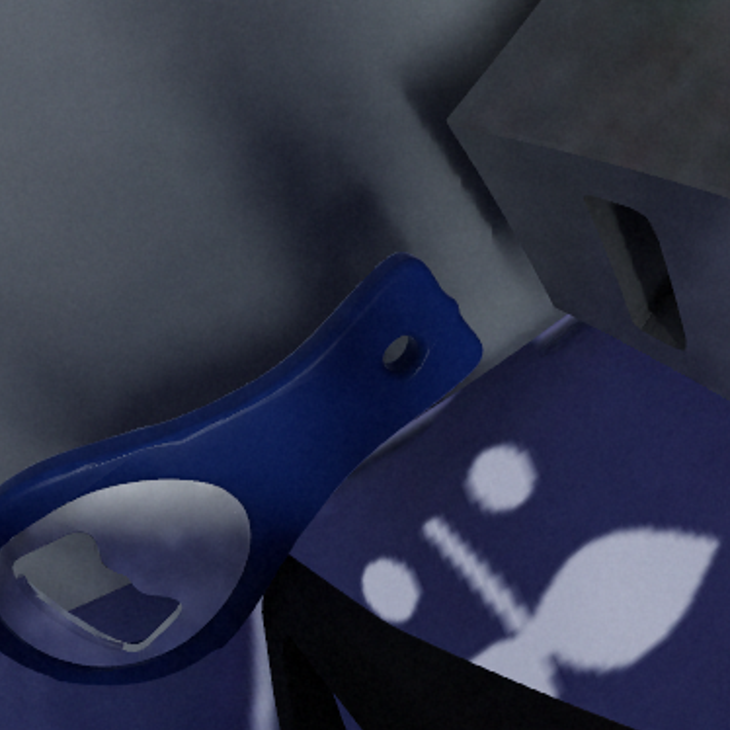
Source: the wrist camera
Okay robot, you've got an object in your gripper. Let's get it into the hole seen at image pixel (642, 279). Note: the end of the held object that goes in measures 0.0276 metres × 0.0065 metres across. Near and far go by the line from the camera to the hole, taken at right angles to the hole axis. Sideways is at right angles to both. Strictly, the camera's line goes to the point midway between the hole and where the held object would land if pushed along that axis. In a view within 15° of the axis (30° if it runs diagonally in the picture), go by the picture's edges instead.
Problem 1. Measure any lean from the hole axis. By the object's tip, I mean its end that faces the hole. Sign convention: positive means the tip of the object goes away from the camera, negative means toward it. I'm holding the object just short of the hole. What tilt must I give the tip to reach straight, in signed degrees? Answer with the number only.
2.8

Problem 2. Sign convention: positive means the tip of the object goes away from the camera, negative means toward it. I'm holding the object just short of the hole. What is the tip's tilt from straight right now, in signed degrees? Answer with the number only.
-2.8

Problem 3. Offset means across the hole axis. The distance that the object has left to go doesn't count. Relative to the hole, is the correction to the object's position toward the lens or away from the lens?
Toward the lens

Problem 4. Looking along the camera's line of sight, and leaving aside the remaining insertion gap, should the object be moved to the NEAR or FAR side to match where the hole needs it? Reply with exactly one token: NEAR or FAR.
NEAR

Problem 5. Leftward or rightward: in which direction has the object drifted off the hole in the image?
Leftward

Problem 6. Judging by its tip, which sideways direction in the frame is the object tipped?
Right

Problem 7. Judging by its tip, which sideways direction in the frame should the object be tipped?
Left

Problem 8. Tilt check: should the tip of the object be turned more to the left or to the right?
left
